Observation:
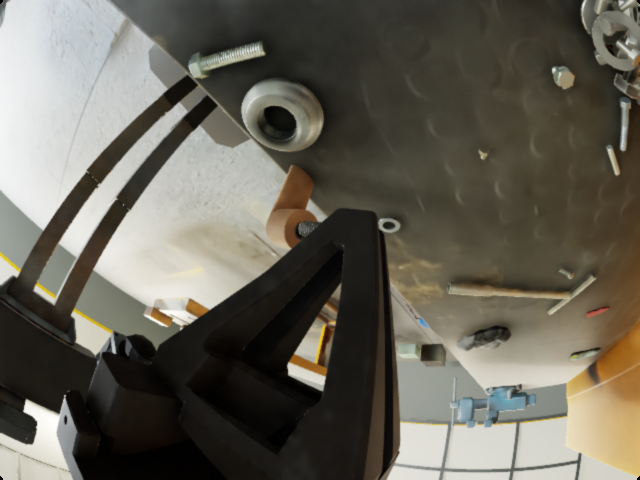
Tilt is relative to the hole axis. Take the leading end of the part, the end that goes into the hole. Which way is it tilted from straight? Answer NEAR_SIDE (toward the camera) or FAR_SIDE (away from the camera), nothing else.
NEAR_SIDE
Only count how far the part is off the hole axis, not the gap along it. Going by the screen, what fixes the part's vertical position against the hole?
Bring it lower
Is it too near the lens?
Yes
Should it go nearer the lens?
No
